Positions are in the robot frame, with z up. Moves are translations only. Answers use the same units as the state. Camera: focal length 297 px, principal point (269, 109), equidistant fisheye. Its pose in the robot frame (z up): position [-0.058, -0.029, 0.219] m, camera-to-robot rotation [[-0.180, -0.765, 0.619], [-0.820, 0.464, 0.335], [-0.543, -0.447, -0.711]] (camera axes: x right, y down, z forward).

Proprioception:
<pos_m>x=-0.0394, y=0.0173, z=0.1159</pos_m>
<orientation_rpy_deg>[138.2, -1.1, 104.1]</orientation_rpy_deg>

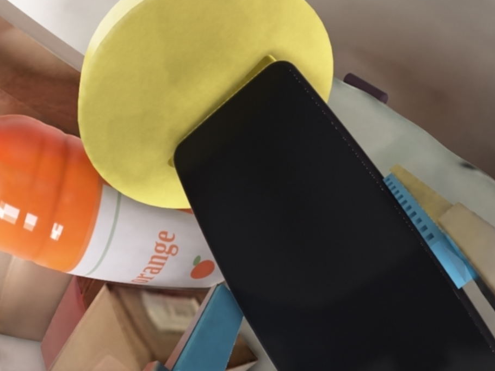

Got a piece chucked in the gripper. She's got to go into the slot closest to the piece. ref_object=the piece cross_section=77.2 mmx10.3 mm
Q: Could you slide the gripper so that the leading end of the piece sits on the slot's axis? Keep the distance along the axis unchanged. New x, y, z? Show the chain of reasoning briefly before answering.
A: Now at x=-0.0394, y=0.0173, z=0.1159
Move by x=-0.0024, y=0.0060, z=-0.0073
x: -0.0394 - 0.0024 = -0.0418
y: 0.0173 + 0.0060 = 0.0233
z: 0.1159 - 0.0073 = 0.1086
=> x=-0.0418, y=0.0233, z=0.1086
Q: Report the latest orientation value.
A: [138.2, -1.1, 104.1]
